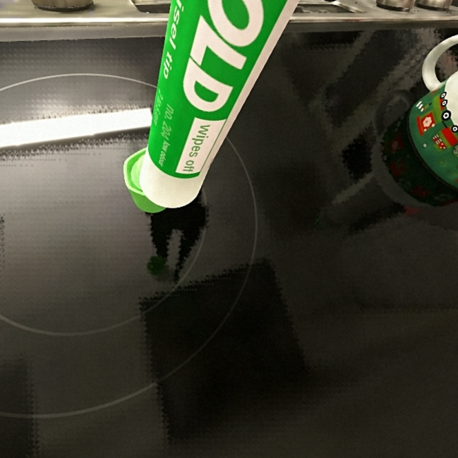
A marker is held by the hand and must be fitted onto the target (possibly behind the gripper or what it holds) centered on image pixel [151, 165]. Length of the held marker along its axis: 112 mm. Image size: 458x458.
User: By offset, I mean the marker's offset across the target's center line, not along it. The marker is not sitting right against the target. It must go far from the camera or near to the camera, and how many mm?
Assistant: Far from the camera, by 7 mm.

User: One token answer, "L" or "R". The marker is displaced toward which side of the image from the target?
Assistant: R

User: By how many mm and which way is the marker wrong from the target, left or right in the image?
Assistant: 6 mm right

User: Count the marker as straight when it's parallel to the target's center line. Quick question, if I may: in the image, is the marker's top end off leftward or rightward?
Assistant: It is off 7° rightward.

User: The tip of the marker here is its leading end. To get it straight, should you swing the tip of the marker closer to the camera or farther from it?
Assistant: farther

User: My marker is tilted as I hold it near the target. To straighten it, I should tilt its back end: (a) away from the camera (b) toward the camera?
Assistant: b

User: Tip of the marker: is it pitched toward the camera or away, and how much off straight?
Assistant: Toward, 3°
